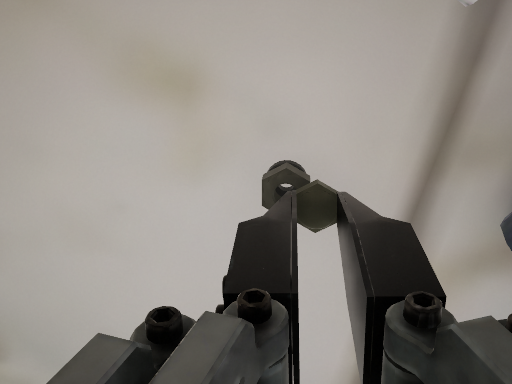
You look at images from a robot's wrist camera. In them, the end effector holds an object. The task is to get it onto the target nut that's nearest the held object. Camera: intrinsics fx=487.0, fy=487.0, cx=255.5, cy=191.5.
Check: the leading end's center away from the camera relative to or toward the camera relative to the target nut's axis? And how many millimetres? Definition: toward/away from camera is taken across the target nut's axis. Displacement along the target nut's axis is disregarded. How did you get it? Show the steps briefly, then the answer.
Leading end at (315, 203), target nut at (285, 195)
Gap along the axis ≈ 2.4 mm
Pushed straight on, it lands at (315, 199)
Its miss has a component of 4.3 px away from the camera
Scale that way ≈ 3.18 px/mm
Offset = 4.3 / 3.18 = 1.4 mm
Answer: away, 1.4 mm
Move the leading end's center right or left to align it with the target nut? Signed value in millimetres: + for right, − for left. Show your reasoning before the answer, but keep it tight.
Leading end at (315, 203), target nut at (285, 195)
Gap along the axis ≈ 2.4 mm
Pushed straight on, it lands at (315, 199)
Its miss has a component of 29.9 px right
Scale that way ≈ 3.48 px/mm
Offset = 29.9 / 3.48 = 8.6 mm
Answer: -8.6
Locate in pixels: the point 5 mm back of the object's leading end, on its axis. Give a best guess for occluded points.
(316, 210)
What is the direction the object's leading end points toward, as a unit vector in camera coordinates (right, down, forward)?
[0.07, -0.36, 0.93]
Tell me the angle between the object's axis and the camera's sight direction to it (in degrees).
23 degrees
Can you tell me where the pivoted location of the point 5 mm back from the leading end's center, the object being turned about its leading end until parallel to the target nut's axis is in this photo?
(316, 210)
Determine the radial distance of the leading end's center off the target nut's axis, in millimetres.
8.7 mm
